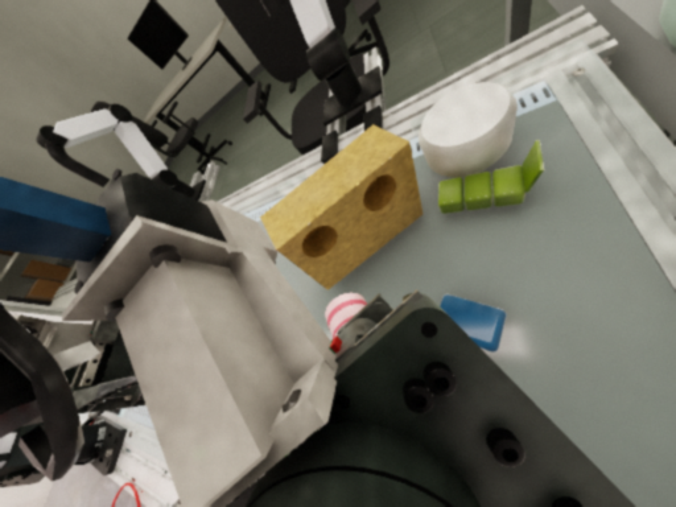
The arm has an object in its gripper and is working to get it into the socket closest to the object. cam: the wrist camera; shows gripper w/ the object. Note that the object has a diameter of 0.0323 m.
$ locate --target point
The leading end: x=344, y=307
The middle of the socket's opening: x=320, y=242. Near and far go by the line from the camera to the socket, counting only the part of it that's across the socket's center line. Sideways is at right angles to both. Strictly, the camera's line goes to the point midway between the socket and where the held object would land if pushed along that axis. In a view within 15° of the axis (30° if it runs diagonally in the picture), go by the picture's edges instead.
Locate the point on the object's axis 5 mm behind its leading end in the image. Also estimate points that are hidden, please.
x=347, y=312

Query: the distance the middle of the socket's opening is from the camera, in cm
22.2 cm

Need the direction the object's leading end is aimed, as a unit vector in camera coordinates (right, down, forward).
[-0.31, -0.52, 0.79]

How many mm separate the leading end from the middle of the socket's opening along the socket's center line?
75 mm

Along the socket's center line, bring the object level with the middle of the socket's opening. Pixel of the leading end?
x=306, y=247

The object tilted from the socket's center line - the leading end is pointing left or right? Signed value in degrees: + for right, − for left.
+5

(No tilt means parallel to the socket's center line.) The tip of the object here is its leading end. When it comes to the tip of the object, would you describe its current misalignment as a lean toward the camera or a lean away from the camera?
Away

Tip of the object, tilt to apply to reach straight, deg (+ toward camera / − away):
14°
